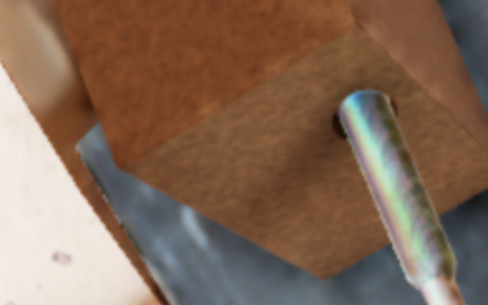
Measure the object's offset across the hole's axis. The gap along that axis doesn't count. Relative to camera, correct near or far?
Far

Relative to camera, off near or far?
Near
